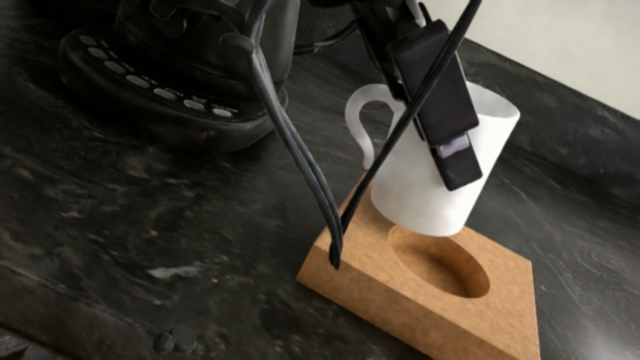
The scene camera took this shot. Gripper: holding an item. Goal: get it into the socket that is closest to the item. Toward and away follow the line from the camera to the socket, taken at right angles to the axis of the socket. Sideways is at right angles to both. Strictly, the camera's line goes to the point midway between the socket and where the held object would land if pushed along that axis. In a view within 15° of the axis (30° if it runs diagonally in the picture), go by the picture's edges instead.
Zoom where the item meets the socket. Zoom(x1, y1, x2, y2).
zoom(300, 110, 530, 340)
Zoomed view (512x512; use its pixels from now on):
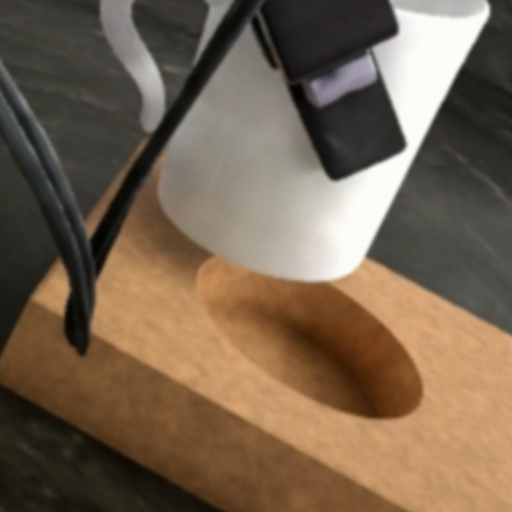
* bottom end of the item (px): (257,223)
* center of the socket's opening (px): (309,330)
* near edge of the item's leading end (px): (229,264)
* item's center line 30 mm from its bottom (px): (291,136)
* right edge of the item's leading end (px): (357,267)
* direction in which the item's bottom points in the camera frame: [-0.25, 0.86, 0.44]
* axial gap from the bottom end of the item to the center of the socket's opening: 10.5 mm
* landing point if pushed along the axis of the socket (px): (241,250)
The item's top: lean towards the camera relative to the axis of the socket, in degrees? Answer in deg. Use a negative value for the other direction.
3.6
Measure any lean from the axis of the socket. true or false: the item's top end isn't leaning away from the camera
true
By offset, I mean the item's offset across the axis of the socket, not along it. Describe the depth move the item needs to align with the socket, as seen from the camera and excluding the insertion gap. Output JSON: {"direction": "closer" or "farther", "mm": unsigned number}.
{"direction": "closer", "mm": 22.9}
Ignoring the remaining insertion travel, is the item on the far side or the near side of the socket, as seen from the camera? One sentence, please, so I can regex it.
It is on the far side.
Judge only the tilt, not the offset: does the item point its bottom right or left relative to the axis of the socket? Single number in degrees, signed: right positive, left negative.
7.6
